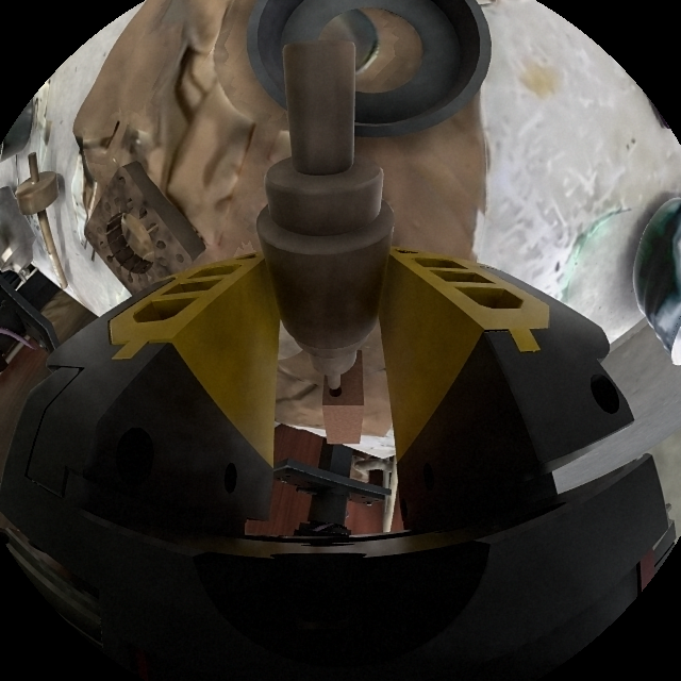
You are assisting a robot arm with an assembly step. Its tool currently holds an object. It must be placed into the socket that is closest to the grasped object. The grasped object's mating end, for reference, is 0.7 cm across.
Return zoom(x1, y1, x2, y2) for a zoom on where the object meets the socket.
zoom(280, 330, 390, 440)
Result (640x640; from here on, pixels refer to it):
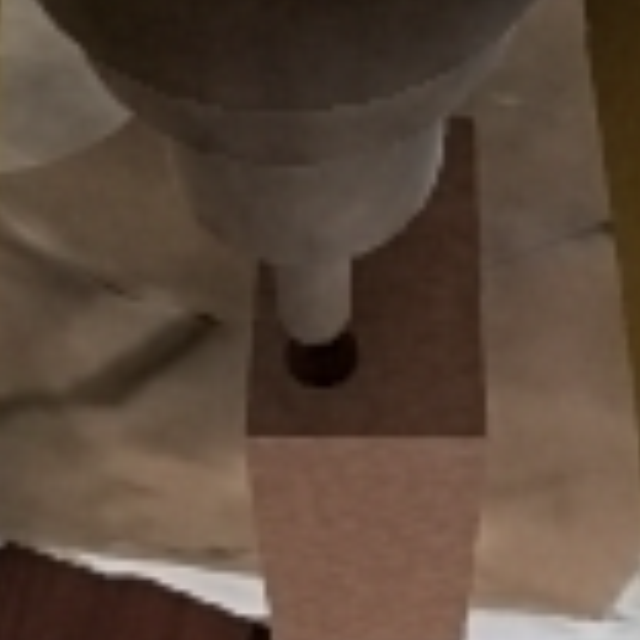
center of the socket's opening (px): (321,355)
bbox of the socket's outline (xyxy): [283, 323, 360, 387]
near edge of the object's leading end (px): (316,345)
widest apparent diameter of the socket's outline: 78 px
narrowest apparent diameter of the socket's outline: 65 px
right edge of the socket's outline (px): (361,352)
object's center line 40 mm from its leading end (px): (302,93)
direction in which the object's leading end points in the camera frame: [0.00, 0.55, 0.84]
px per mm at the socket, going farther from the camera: 8.4
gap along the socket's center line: 5.2 mm
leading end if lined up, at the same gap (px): (320,324)
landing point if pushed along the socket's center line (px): (316,342)

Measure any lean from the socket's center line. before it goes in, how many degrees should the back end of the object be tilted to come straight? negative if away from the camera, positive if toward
-11°

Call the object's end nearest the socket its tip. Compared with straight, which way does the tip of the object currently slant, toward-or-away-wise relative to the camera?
Away from the camera

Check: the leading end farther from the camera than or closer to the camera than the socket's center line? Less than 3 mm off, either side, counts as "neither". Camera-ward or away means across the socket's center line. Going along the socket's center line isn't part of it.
neither
